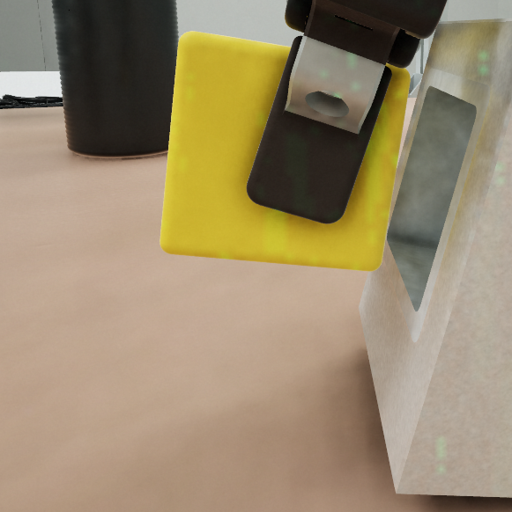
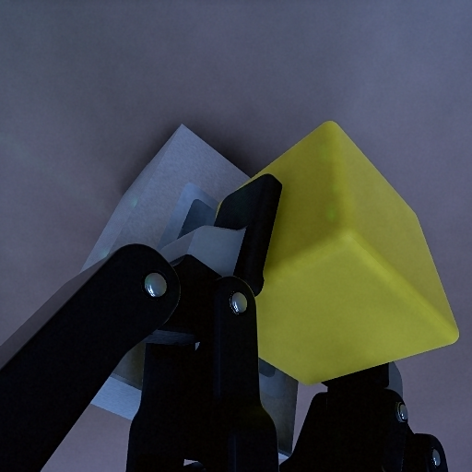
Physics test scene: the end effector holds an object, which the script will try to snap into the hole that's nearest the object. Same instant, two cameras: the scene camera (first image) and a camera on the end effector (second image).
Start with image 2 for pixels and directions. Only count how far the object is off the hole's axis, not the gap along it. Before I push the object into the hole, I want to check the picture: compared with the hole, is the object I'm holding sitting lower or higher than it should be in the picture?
lower
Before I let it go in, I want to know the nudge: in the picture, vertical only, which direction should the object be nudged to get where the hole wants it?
Up
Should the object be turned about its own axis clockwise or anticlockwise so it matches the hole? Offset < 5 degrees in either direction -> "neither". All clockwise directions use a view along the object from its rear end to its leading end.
neither
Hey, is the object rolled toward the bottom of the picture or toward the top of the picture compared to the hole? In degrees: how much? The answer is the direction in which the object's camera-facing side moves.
2 degrees down
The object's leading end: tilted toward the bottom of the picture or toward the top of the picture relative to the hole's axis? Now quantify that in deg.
0 degrees
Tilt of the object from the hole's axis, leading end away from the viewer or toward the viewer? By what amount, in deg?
8 degrees toward
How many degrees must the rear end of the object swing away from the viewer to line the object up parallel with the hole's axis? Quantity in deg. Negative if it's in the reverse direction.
-8
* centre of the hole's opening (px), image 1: [423, 184]
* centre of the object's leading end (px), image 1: [388, 155]
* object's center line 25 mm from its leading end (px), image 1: [297, 143]
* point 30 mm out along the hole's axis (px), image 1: [315, 161]
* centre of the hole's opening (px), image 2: [232, 283]
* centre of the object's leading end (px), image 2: [258, 290]
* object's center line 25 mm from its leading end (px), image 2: [317, 260]
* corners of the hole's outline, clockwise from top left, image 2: [194, 196], [289, 264], [273, 380], [146, 311]
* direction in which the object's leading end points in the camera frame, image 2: [-0.69, 0.46, 0.56]
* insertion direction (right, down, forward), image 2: [-0.62, 0.43, 0.66]
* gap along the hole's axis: 10.6 mm
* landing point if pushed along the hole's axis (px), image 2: [239, 300]
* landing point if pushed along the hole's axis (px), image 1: [424, 164]
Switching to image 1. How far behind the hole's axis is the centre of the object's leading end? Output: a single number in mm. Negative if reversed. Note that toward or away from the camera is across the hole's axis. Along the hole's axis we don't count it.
3.8
